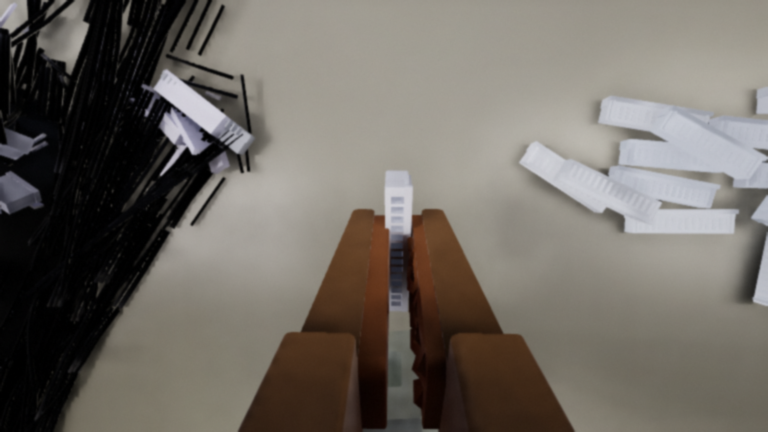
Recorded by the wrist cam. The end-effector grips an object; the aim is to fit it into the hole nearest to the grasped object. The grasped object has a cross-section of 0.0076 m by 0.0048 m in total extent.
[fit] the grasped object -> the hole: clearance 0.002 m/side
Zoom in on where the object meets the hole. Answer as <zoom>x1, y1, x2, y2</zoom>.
<zoom>170, 92, 510, 432</zoom>
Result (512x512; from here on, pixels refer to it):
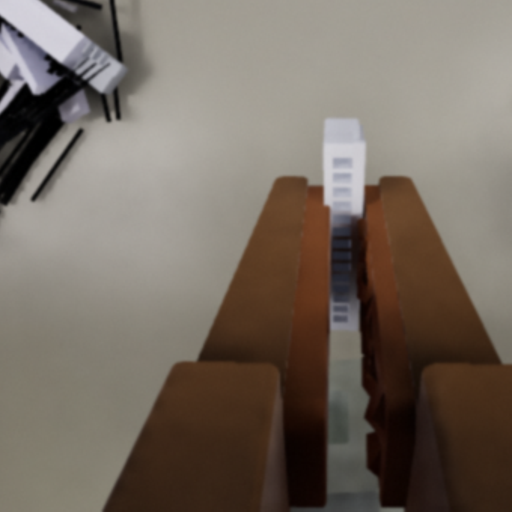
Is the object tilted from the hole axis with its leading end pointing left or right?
Left
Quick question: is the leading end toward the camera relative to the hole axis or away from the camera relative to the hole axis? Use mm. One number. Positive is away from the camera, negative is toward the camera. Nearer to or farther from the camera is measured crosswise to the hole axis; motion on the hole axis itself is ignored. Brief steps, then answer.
Leading end at [341, 311], hole at [321, 416]
Gap along the axis ≈ 17.4 mm
Pushed straight in, it lands at [353, 405]
Its miss has a component of 6.2 px away from the camera
Scale that way ≈ 4.47 px/mm
Offset = 6.2 / 4.47 = 1.4 mm
Answer: 1.4
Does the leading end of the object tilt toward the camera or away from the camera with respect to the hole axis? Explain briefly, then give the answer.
If it were straight, the object would be seen about 59° from end-on
It's seen about 42° from end-on
Its tail end leans 59 - 42 = 17° toward the camera, so its leading end points away from the camera
Answer: Away
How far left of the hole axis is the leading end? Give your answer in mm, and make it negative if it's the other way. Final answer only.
-5.4
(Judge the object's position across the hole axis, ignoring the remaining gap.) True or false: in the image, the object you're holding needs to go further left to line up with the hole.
True
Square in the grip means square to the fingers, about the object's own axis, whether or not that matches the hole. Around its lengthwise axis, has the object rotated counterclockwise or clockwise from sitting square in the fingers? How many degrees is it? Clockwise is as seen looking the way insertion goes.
Clockwise, 1°
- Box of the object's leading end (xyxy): [325, 293, 358, 331]
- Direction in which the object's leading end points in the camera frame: [0.01, 0.83, 0.55]
